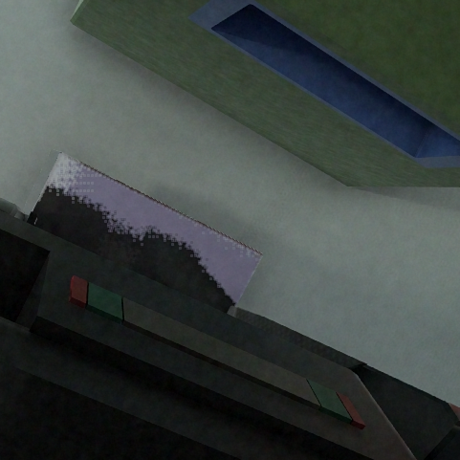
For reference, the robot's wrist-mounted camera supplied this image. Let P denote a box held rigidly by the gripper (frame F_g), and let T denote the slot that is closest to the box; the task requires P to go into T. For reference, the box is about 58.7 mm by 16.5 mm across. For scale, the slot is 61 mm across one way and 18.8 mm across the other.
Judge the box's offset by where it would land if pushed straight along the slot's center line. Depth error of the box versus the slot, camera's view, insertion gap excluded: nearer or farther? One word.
farther
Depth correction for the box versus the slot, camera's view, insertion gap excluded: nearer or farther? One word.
nearer
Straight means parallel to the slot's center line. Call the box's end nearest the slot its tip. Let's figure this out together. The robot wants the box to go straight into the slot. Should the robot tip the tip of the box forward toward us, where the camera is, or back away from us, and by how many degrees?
Back away from us, 5 degrees.
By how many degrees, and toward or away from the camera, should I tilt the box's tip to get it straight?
5 degrees, away from the camera.
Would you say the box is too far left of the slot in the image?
Yes
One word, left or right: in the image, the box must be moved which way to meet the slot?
right
